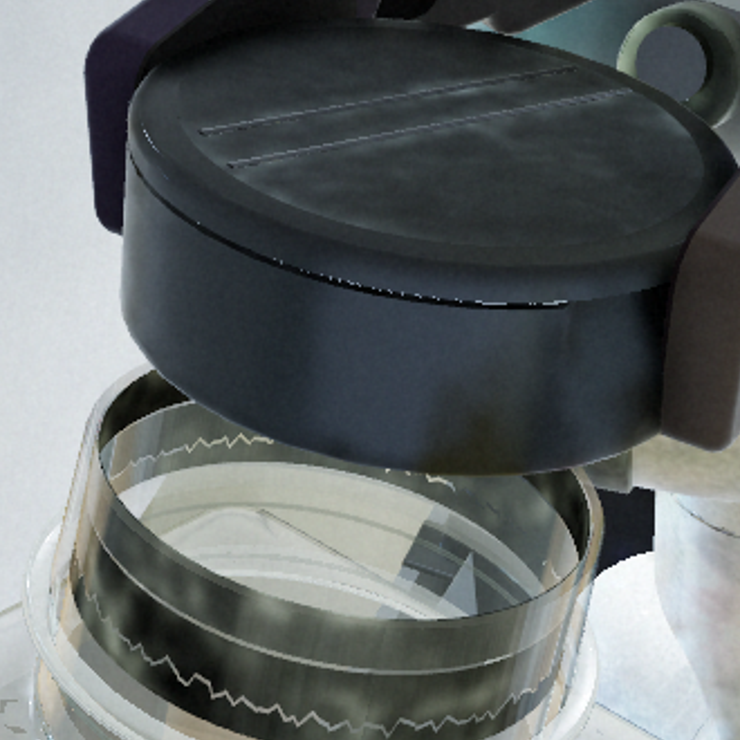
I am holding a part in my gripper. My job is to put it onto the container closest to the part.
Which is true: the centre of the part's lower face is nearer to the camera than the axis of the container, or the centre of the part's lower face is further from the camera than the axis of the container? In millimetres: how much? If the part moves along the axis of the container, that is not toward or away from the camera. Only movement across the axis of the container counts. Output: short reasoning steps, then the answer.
Leading end at (416, 322), container at (349, 471)
Gap along the axis ≈ 11.3 mm
Pushed straight on, it lands at (392, 425)
Its miss has a component of 54.4 px further from the camera
Scale that way ≈ 5.33 px/mm
Offset = 54.4 / 5.33 = 10.2 mm
Answer: further, 10.2 mm
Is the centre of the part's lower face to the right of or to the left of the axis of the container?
right
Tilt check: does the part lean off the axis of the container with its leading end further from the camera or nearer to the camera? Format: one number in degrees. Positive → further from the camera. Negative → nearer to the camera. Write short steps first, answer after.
If it were straight, the part would be seen about 63° from end-on
It's seen about 62° from end-on
Its tail end leans 63 - 62 = 1° nearer to the camera, so its leading end points further from the camera
Answer: 1
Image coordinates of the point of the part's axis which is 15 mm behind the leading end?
(436, 173)
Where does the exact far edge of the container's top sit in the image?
(378, 351)
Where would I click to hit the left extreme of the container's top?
(87, 410)
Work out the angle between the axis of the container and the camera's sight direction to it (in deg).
59°
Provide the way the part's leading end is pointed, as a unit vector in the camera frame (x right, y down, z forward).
[-0.14, 0.82, 0.56]
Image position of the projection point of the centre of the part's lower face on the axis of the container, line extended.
(373, 365)
